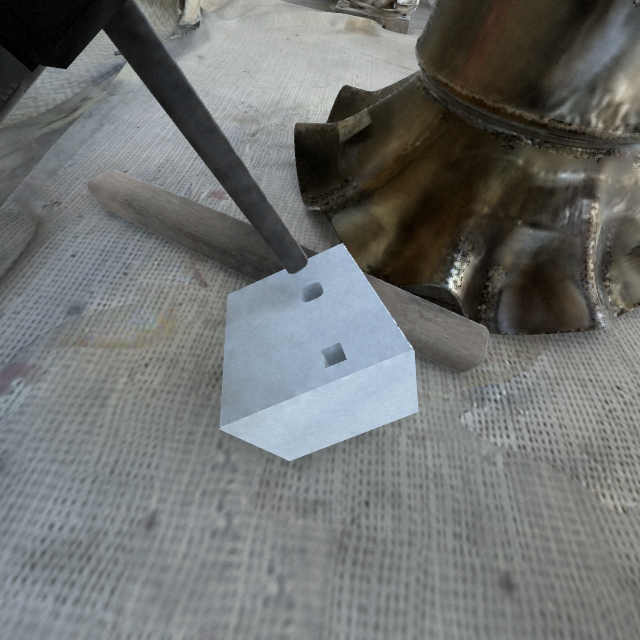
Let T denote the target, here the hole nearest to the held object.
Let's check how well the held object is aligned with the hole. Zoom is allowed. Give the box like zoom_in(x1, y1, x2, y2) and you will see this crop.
zoom_in(200, 170, 370, 340)
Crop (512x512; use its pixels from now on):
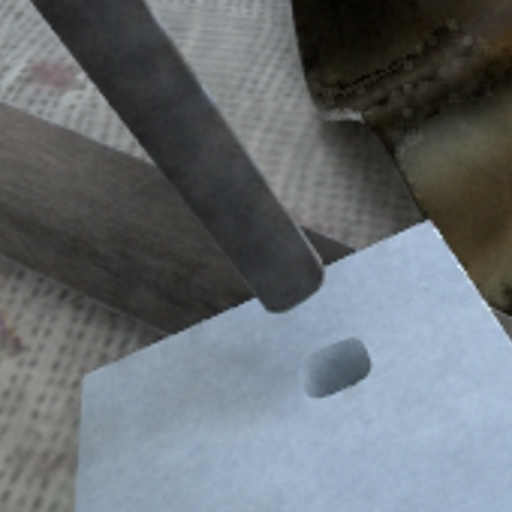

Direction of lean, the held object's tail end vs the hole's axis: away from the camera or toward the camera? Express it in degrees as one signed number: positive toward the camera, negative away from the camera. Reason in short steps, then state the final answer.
If it were straight, the held object would be seen about 58° from end-on
It's seen about 70° from end-on
Its tail end leans 70 - 58 = 12° away from the camera, so its leading end points toward the camera
Answer: -12

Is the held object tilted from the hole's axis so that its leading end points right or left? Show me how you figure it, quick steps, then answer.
Leading end at [298, 291]
20 mm back along its center line: [168, 110]
If it were straight, that would be at [204, 100]
The difference has a component of 37.2 px left
At about 11.93 px/mm, that's 37.2 / 11.93 = 3.1 mm
Its tail end leans asin(3.1 / 20) = 9° that way, so its leading end points right
Answer: right

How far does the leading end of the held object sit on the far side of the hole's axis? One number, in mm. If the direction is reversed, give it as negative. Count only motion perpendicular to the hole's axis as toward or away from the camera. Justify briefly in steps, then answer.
Leading end at [298, 291], hole at [334, 367]
Gap along the axis ≈ 12.5 mm
Pushed straight in, it lands at [340, 376]
Its miss has a component of 11.1 px toward the camera
Scale that way ≈ 5.53 px/mm
Offset = 11.1 / 5.53 = 2.0 mm
Answer: -2.0
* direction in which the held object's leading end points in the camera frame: [0.51, 0.66, 0.55]
